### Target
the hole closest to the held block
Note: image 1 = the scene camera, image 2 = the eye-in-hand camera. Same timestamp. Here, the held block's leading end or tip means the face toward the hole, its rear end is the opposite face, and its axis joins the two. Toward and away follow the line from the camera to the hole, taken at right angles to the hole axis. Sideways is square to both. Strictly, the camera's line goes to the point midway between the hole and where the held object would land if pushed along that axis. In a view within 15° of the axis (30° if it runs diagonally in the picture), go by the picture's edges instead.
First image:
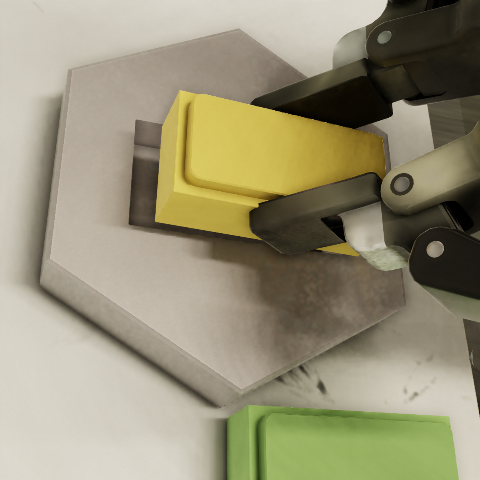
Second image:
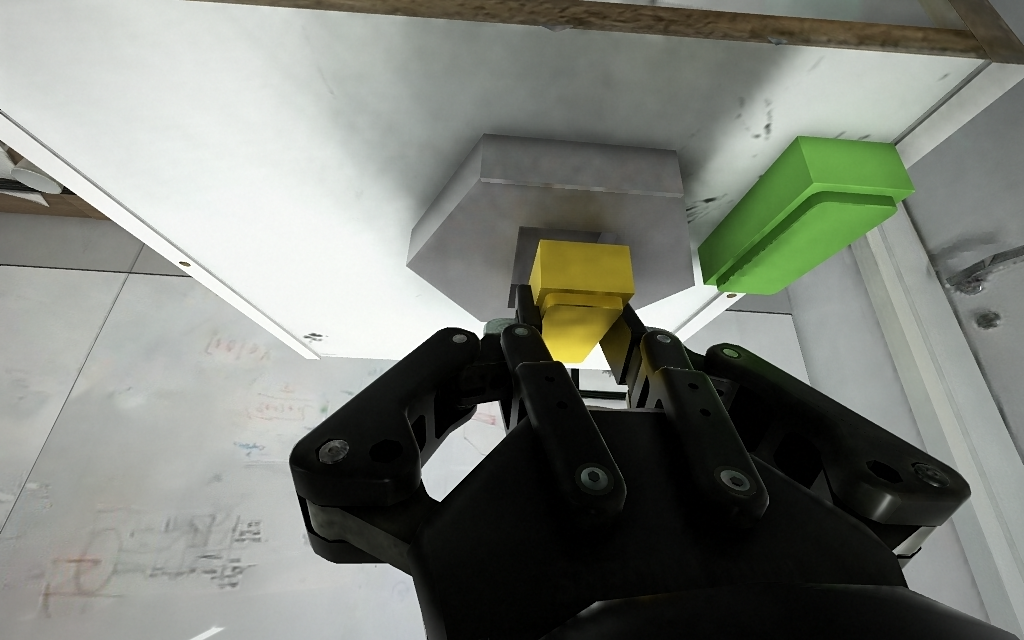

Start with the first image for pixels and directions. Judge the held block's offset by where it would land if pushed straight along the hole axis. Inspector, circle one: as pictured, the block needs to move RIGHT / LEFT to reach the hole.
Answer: Left
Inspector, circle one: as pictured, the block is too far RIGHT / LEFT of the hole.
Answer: Right
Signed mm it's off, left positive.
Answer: -5.9 mm
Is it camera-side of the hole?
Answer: Yes.
